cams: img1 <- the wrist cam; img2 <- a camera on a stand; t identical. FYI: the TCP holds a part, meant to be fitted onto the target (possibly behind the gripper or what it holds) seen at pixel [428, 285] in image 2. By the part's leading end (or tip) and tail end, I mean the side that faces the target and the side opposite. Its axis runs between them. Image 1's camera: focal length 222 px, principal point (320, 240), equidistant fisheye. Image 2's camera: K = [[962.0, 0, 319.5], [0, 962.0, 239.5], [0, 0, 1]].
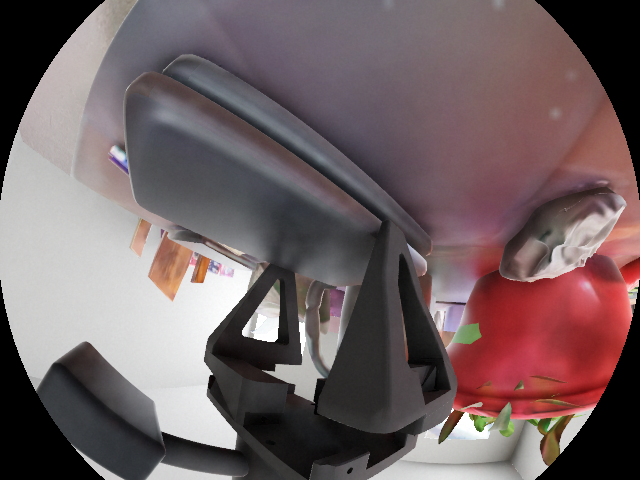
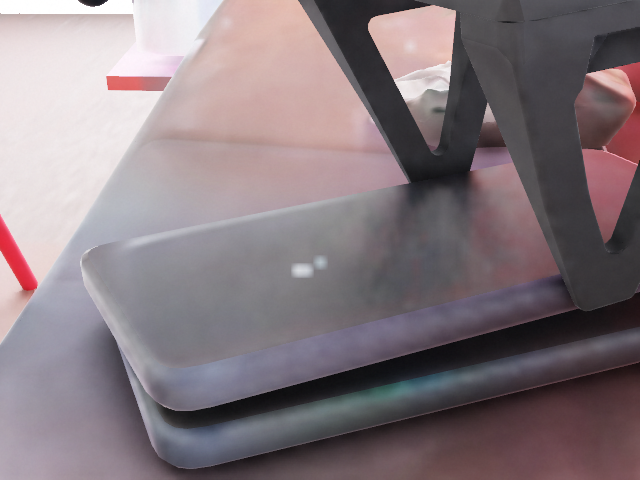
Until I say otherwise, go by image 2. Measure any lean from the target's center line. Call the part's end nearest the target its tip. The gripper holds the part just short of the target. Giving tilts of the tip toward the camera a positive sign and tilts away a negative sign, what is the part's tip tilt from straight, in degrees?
+6°
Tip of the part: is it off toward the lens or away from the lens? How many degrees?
Toward the lens, 6°
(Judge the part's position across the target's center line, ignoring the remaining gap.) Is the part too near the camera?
Yes
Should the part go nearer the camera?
No
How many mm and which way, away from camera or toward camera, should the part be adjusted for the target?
6.0 mm away from the camera.
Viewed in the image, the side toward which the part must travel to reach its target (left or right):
Right
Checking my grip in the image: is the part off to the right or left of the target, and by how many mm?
Left, 3.2 mm
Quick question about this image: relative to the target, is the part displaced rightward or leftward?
It's displaced leftward.
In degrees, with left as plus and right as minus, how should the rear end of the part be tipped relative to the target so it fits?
-4°
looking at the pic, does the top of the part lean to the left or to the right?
left
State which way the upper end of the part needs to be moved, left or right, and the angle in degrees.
Right, 4 degrees
